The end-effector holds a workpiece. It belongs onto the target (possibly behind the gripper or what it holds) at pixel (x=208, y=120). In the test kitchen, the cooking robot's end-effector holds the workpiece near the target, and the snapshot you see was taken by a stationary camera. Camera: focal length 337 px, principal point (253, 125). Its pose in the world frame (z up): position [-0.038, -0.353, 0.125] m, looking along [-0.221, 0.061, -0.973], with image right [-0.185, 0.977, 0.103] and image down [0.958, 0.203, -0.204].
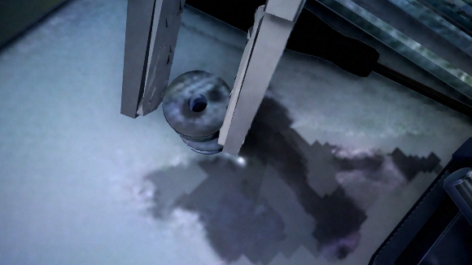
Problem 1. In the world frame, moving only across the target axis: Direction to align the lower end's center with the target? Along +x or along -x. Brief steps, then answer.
Move right ≈ 2.3 mm, along [-0.19, 0.98, 0.00]
Move toward the bottom of the picture ≈ 2.4 mm, along [0.98, 0.19, 0.00]
x: 2.3 × -0.19 + 2.4 × 0.98 = 1.9 mm
Answer: +x
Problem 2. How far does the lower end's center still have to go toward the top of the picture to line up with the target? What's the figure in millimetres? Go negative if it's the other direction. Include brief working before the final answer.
Lower end at (201, 110), target at (208, 120)
Gap along the axis ≈ 3.9 mm
Pushed straight on, it lands at (201, 113)
Its miss has a component of 6.8 px toward the top of the picture
Scale that way ≈ 2.8 px/mm
Offset = 6.8 / 2.8 = 2.4 mm
Answer: -2.4
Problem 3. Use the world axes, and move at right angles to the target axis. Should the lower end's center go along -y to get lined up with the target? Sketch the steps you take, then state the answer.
Move right ≈ 2.3 mm, along [-0.19, 0.98, 0.00]
Move toward the bottom of the picture ≈ 2.4 mm, along [0.98, 0.19, 0.00]
y: 2.3 × 0.98 + 2.4 × 0.19 = 2.7 mm
Answer: no
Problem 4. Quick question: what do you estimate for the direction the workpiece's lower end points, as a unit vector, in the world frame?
[0.00, 0.07, -1.00]
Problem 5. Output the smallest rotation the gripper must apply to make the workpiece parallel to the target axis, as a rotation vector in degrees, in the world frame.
[-4, 0, 0]
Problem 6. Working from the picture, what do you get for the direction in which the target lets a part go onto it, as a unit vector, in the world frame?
[0.00, 0.00, -1.00]
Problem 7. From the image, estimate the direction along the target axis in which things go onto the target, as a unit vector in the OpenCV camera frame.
[-0.10, 0.20, 0.97]
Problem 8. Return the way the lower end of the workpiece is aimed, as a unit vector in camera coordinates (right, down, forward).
[-0.04, 0.22, 0.98]
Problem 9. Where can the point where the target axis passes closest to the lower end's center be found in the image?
(207, 117)
